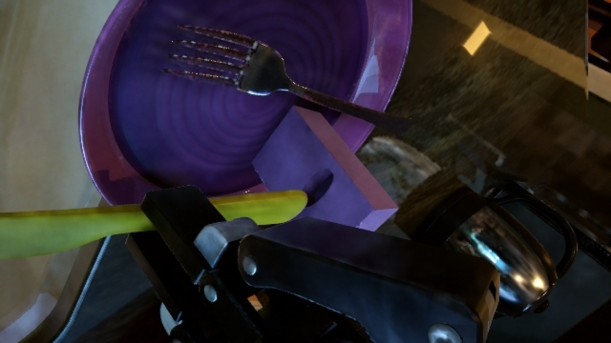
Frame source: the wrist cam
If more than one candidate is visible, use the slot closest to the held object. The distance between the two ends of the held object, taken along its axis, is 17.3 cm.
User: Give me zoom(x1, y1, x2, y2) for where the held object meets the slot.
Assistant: zoom(180, 140, 340, 300)
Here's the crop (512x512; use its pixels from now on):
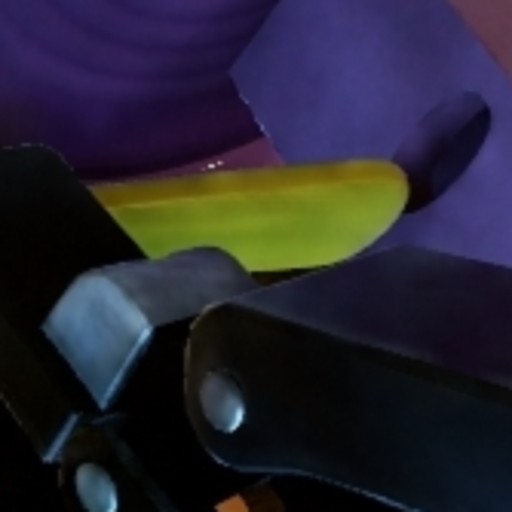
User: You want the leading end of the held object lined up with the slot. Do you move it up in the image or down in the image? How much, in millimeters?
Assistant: up, 9.6 mm
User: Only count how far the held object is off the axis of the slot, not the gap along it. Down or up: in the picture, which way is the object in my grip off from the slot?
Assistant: down
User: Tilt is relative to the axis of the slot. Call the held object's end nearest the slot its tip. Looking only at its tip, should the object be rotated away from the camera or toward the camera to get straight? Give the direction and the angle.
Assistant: Away from the camera, 4°
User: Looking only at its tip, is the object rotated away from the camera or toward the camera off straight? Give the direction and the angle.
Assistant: Toward the camera, 4°
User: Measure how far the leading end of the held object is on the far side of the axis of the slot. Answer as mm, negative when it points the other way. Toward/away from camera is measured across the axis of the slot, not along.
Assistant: 1.7
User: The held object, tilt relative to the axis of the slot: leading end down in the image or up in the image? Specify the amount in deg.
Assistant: up, 1 degree
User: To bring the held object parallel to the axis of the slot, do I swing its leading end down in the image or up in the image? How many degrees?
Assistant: down, 1 degree
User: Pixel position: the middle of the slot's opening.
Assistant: (435, 152)
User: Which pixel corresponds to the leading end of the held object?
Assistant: (392, 210)
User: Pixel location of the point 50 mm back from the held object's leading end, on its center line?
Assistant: (134, 228)
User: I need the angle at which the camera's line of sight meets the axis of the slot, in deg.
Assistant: 37 degrees
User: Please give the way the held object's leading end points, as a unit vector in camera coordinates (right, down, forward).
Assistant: [0.68, 0.02, 0.73]
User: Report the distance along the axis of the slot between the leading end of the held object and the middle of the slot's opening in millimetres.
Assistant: 9.7 mm
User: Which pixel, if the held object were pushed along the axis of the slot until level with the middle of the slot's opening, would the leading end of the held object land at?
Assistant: (428, 208)
